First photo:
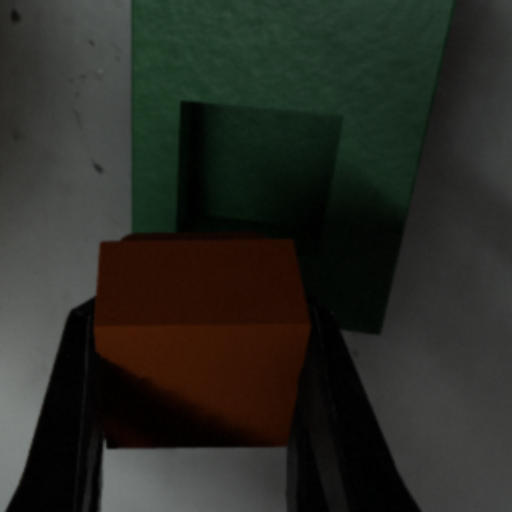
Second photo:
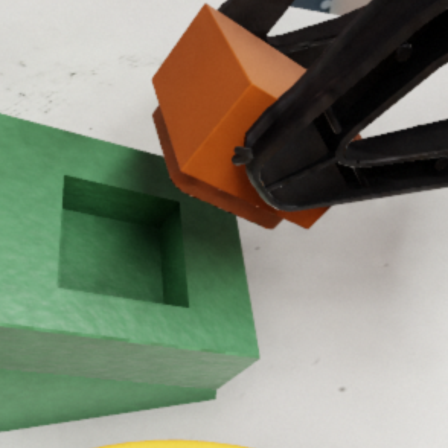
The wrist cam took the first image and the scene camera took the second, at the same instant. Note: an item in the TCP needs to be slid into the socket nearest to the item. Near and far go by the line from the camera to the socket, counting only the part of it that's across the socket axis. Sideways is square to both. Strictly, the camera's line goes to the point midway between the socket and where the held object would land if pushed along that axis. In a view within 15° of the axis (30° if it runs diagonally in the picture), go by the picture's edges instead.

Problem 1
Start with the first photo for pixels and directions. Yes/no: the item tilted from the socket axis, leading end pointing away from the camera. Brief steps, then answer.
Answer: Leading end at (192, 286)
20 mm back along its center line: (197, 372)
If it were straight, that would be at (170, 352)
The difference has a component of 14.7 px away from the camera
At about 4.77 px/mm, that's 14.7 / 4.77 = 3.1 mm
Its tail end leans asin(3.1 / 20) = 9° that way, so its leading end points toward the camera
Final answer: No
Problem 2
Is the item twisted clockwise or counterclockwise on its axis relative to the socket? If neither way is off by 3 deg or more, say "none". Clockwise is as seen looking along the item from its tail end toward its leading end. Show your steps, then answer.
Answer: Across its leading end, its midline runs from (120, 287) to (265, 285)
Matched to the socket, that would run from (120, 287) to (265, 285)
So it's rolled about 0°
Final answer: none
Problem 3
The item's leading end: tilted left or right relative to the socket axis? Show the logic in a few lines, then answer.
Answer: Leading end at (192, 286)
20 mm back along its center line: (197, 372)
If it were straight, that would be at (170, 352)
The difference has a component of 31.9 px right
At about 6.17 px/mm, that's 31.9 / 6.17 = 5.2 mm
Its tail end leans asin(5.2 / 20) = 15° that way, so its leading end points left
Final answer: Left
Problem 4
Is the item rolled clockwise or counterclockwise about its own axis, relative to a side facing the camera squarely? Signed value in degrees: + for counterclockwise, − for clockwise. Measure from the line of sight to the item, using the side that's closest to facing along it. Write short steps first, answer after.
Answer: Across its leading end, its midline runs from (120, 287) to (265, 285)
Square to the camera, that would run from (120, 290) to (265, 282)
So it's rolled about 4° clockwise
Final answer: -4
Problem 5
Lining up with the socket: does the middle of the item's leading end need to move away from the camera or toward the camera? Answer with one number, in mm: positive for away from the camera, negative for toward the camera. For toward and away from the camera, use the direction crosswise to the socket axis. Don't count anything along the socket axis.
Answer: -5.2
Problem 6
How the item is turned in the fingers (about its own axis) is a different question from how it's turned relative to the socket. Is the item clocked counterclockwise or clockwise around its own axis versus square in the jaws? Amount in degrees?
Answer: 0 deg
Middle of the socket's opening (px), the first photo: (253, 182)
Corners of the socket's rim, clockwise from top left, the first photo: (180, 100), (343, 115), (320, 258), (175, 240)
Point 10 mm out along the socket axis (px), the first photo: (247, 202)
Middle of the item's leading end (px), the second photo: (211, 170)
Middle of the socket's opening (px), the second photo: (125, 239)
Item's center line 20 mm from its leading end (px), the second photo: (274, 95)
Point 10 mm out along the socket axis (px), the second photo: (139, 218)
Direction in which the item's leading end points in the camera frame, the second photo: [-0.57, 0.68, 0.46]
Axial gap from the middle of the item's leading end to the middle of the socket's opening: 38.5 mm
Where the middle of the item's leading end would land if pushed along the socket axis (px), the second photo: (140, 263)
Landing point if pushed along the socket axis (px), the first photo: (223, 195)
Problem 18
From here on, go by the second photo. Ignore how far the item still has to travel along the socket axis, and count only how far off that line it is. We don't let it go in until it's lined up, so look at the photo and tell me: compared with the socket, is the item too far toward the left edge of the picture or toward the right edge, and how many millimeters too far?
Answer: Toward the right edge, 6.7 mm
